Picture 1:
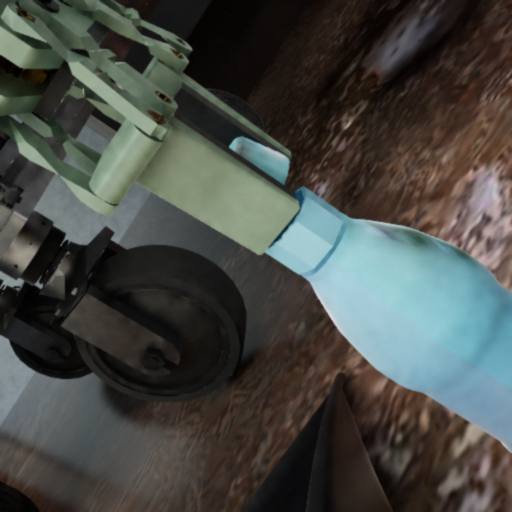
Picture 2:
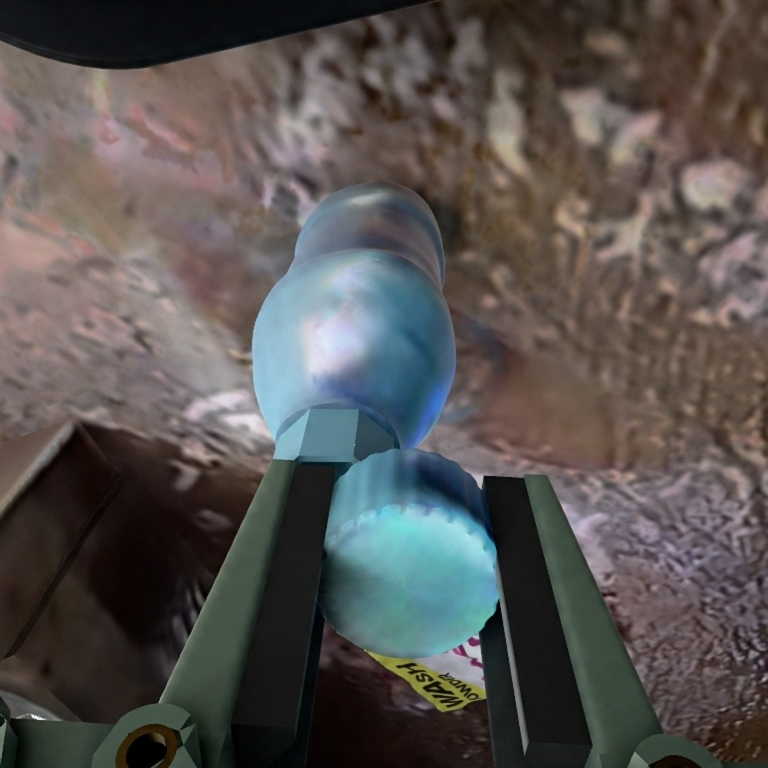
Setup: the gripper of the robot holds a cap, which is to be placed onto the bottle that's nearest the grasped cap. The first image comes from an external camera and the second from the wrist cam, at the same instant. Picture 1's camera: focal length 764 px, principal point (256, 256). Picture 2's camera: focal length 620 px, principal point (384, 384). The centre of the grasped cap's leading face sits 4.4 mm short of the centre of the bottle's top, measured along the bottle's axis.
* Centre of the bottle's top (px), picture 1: (283, 218)
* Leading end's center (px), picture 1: (269, 196)
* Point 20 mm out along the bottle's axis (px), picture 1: (236, 186)
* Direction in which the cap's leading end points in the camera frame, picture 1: [0.89, 0.40, 0.23]
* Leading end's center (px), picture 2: (406, 520)
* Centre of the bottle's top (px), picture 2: (329, 505)
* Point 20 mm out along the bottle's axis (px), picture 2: (317, 586)
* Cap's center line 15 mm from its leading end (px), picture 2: (407, 571)
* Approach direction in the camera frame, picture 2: [0.03, -0.51, 0.86]
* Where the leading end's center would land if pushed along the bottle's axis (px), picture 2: (406, 505)
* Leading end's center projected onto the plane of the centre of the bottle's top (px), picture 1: (278, 203)
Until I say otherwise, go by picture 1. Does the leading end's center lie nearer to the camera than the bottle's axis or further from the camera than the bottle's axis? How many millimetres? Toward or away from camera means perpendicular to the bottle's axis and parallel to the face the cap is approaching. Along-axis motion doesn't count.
Further, 14.7 mm
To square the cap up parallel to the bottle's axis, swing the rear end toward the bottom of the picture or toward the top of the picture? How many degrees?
Up, 9°
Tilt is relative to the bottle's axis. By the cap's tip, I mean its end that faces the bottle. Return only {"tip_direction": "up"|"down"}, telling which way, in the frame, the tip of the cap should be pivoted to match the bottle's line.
{"tip_direction": "down"}
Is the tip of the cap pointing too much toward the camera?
Yes
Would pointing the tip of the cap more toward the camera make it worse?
Yes
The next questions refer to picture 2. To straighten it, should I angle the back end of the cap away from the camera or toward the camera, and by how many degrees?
Away from the camera, 10 degrees
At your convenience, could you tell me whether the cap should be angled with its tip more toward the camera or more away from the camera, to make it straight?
Toward
